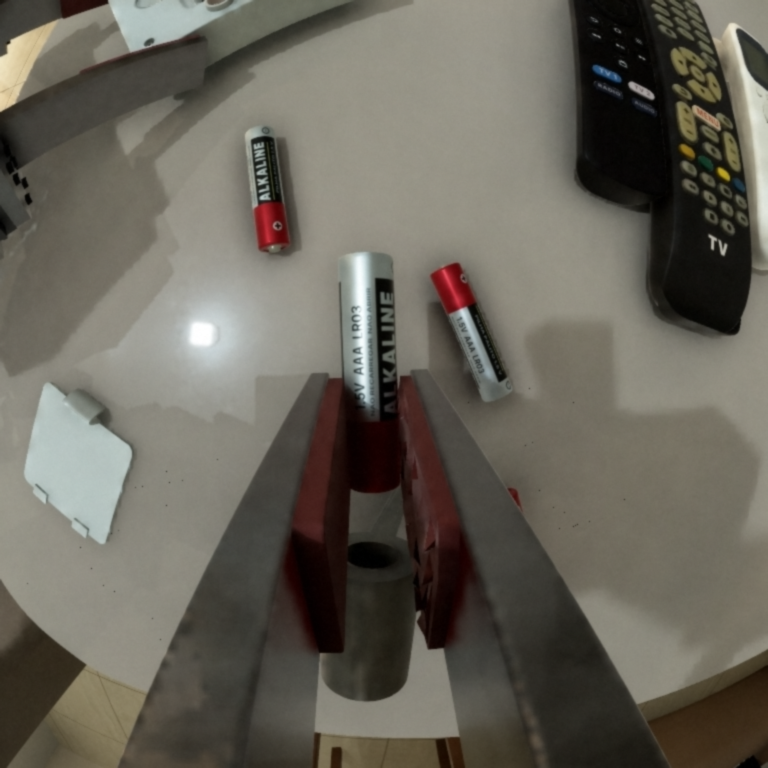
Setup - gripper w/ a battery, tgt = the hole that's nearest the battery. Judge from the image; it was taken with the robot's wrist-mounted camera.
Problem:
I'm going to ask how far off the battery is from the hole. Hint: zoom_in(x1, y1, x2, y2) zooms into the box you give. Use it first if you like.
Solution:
zoom_in(190, 270, 560, 640)
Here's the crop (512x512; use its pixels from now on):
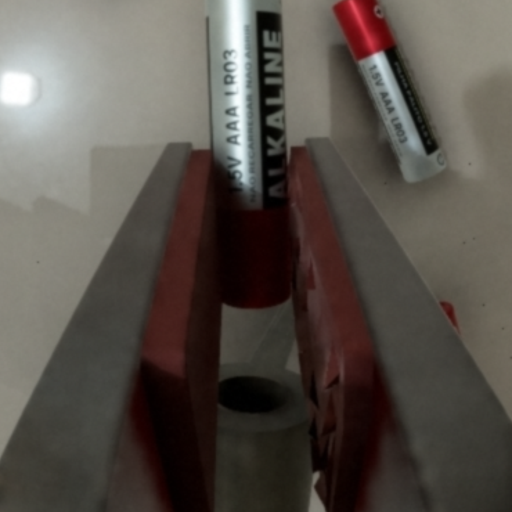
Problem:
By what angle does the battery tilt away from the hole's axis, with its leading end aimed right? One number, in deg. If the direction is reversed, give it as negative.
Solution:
6
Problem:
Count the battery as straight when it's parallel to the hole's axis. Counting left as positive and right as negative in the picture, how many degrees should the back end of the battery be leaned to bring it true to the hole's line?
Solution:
-6°
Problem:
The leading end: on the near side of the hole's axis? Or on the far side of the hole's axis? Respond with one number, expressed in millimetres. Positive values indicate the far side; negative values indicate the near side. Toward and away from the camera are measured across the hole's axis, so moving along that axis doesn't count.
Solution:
2.8
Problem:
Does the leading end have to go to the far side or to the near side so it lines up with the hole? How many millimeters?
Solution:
2.8 mm to the near side
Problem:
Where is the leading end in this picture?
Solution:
(255, 304)
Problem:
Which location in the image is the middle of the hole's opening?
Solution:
(250, 393)
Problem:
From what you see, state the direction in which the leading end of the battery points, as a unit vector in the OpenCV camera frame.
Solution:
[0.04, 0.99, 0.10]
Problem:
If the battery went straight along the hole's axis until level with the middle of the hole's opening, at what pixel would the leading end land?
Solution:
(250, 384)
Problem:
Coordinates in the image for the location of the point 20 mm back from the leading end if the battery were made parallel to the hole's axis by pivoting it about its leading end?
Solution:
(263, 162)
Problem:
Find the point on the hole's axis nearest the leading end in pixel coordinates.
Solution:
(255, 311)
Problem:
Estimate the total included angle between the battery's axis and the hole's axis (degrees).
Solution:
6
